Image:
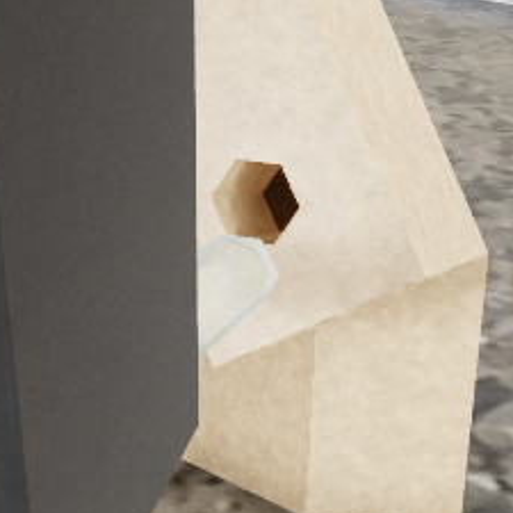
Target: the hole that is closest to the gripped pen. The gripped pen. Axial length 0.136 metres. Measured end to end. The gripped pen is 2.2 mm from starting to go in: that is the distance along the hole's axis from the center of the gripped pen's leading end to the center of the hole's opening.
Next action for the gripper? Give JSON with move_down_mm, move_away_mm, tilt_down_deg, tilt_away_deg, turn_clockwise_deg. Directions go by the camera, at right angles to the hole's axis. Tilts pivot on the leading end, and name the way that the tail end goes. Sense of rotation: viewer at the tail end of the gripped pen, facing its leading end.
{"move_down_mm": -6.5, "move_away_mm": -1.9, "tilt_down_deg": -9, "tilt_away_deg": -2, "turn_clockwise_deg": 0}
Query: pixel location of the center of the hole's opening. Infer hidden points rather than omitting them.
x=254, y=202
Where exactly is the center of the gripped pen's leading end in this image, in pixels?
x=241, y=270
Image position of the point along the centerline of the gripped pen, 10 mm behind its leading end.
x=208, y=294
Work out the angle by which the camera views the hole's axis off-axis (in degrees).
17
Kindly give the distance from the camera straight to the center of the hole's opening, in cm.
15.6 cm
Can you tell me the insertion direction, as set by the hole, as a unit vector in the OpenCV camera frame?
[0.13, -0.12, 0.99]
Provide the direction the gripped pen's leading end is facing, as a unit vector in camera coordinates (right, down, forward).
[0.13, -0.28, 0.95]
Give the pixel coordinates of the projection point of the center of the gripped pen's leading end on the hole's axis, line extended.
x=248, y=202
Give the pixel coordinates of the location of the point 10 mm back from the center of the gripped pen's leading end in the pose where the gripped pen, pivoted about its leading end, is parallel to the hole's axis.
x=208, y=277
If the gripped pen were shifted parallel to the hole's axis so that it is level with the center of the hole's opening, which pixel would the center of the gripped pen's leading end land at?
x=247, y=268
